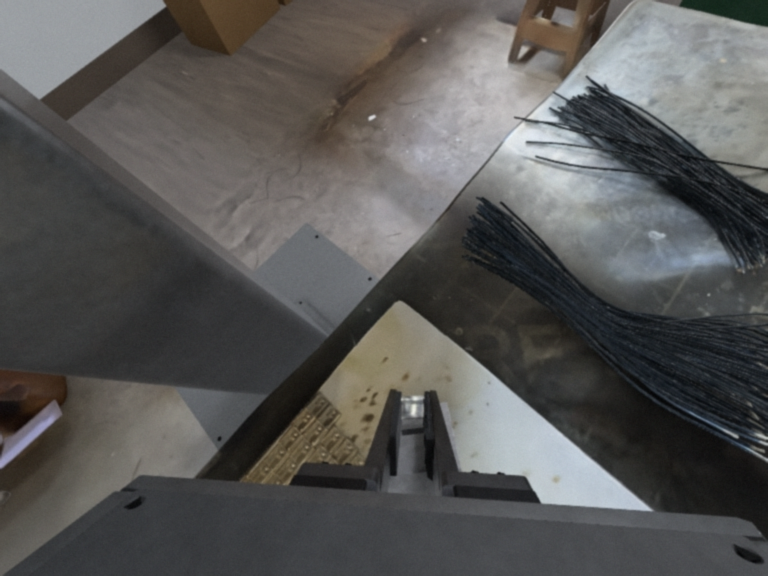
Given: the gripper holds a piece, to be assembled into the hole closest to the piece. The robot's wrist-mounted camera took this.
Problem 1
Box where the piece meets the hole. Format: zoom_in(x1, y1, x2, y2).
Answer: zoom_in(360, 360, 460, 460)
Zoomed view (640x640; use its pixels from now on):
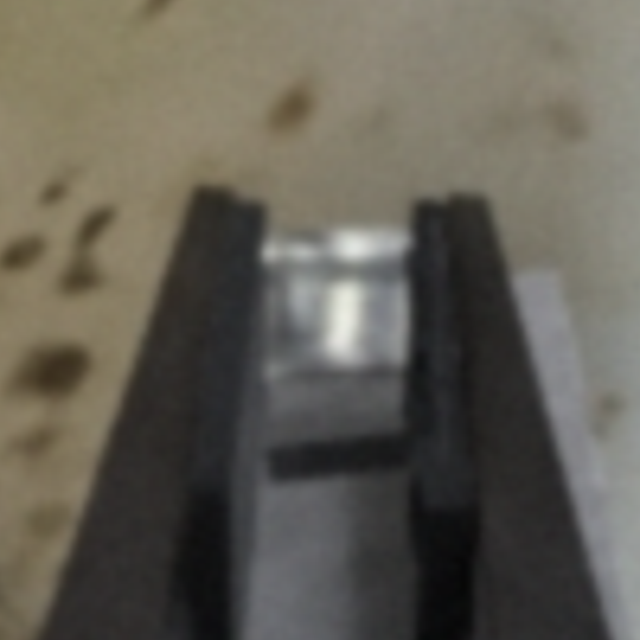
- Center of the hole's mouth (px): (356, 454)
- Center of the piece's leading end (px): (340, 371)
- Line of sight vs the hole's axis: 61°
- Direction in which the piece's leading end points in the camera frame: [0.01, 1.00, 0.09]
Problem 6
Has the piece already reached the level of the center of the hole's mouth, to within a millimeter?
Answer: No
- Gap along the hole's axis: 8 mm
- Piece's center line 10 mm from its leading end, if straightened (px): (320, 267)
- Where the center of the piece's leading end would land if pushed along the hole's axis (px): (356, 454)
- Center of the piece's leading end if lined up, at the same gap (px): (340, 372)
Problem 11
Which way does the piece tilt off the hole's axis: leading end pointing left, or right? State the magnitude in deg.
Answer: Left, 10°
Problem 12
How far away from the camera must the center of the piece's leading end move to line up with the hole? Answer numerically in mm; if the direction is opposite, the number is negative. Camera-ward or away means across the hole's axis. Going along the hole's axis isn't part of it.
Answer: 0
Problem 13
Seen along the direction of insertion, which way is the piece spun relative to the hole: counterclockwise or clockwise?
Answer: It's spun counterclockwise.
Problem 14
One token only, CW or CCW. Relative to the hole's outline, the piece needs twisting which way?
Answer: CW
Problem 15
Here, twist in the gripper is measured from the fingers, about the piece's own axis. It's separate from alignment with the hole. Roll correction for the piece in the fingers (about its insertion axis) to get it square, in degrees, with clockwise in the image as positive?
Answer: 8°
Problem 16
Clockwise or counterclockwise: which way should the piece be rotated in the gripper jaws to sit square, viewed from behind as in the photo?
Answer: Clockwise
